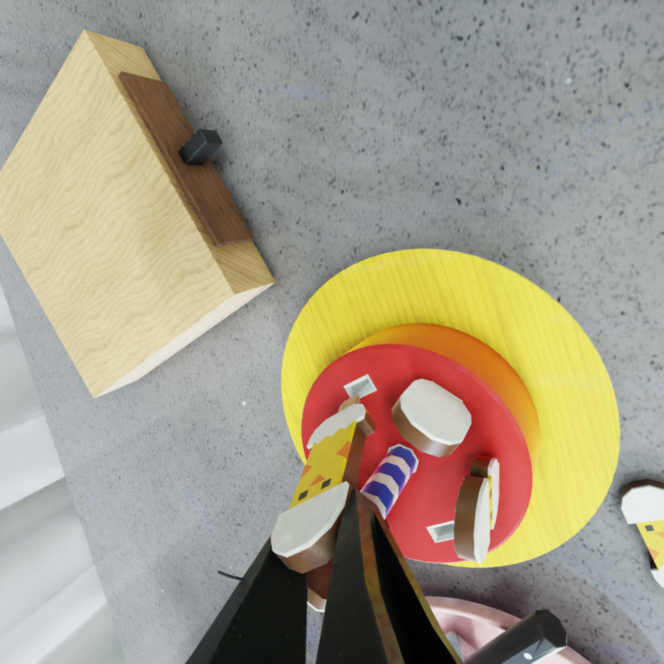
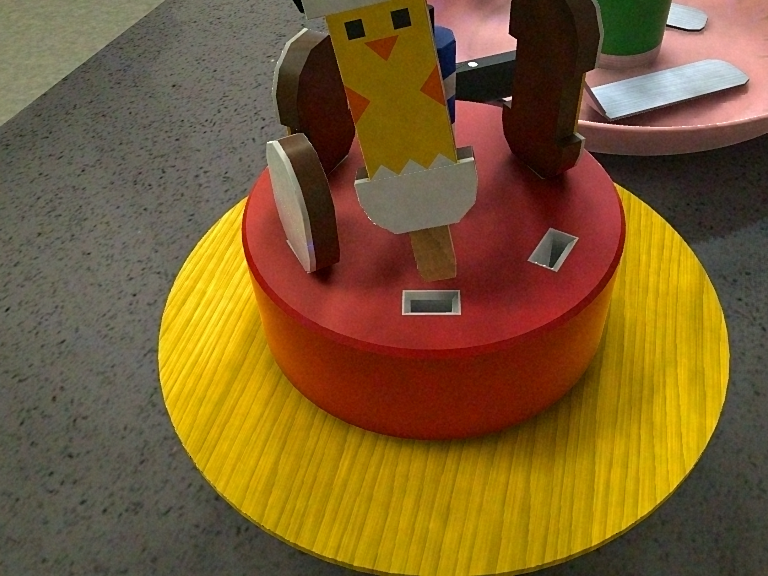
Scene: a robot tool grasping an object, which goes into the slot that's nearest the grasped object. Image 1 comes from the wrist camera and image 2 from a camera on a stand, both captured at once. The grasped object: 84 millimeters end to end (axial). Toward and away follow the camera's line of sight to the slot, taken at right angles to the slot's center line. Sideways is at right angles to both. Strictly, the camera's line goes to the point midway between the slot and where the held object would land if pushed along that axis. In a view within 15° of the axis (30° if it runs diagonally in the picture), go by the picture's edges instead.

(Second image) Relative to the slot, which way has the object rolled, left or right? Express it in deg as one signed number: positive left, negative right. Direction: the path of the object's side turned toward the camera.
-1
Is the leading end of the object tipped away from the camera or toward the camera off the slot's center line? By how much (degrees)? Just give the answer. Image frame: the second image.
Toward, 13 degrees
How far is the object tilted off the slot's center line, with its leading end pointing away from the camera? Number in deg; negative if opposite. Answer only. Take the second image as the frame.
-13
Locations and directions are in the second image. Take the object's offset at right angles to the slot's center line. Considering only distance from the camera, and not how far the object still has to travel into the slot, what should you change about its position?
Move it closer to the camera
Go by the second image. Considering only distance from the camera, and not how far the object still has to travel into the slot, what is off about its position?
It is too far from the camera
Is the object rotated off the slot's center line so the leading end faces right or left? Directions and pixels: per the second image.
Right
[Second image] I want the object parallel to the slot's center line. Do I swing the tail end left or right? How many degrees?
Right, 12 degrees
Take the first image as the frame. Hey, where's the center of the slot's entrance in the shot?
(360, 388)
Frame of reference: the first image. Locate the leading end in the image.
(351, 398)
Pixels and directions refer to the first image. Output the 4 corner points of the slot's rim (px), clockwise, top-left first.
(346, 387), (367, 377), (374, 388), (353, 398)
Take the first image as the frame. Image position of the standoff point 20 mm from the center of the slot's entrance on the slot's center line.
(339, 406)
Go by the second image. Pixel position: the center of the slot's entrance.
(431, 302)
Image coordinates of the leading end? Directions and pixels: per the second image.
(440, 278)
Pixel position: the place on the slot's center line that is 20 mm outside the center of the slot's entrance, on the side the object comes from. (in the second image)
(431, 242)
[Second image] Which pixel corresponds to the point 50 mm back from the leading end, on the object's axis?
(392, 75)
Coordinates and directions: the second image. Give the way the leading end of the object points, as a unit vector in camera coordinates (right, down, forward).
[0.23, 0.81, 0.53]
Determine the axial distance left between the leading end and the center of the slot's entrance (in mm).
6.6 mm
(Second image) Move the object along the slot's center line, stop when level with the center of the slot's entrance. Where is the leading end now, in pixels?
(440, 297)
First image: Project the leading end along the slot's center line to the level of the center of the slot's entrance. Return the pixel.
(358, 393)
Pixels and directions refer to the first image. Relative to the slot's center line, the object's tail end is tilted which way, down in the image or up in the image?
Down
